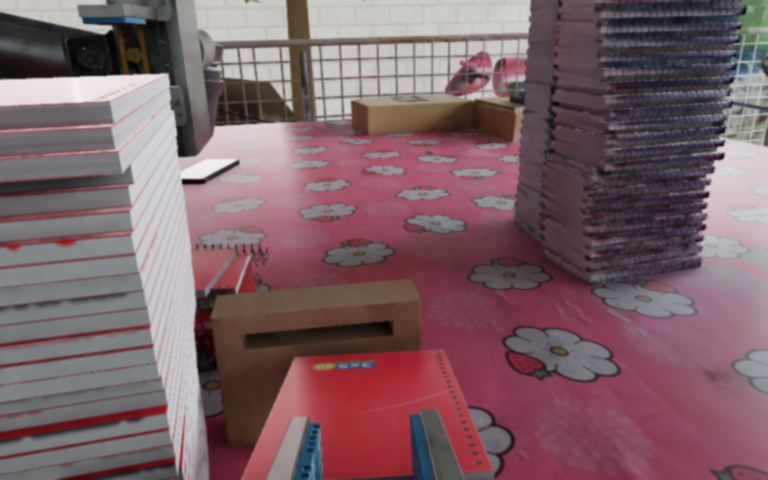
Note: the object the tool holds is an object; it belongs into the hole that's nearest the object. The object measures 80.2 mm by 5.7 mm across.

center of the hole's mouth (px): [319, 334]
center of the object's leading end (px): [369, 358]
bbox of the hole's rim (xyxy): [241, 320, 393, 349]
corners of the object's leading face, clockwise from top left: [294, 357], [443, 349], [443, 359], [295, 367]
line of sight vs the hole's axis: 28.7°
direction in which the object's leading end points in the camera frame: [-0.02, -0.10, 0.99]
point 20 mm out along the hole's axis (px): [321, 353]
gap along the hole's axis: 18.6 mm
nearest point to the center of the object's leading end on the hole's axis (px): [320, 351]
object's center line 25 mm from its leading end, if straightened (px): [375, 384]
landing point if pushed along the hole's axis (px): [365, 341]

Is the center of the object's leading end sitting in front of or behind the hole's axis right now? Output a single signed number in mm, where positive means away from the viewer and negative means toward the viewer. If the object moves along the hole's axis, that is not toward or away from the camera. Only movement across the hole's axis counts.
9.4

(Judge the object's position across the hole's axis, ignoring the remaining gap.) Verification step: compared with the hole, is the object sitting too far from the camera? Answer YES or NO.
YES

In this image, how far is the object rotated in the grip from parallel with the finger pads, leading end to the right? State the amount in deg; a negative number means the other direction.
0.5

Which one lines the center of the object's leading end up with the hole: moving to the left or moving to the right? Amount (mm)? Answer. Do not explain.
24.8 mm left

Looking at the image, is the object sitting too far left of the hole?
No

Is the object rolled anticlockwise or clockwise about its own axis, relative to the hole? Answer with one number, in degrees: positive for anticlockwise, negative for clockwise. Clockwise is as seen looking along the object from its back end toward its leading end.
0.2

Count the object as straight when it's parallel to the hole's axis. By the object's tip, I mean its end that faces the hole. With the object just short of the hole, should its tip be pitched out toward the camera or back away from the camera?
Out toward the camera

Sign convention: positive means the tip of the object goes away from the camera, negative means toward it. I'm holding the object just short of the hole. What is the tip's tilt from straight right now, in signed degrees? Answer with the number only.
14.2
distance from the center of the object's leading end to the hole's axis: 26.5 mm
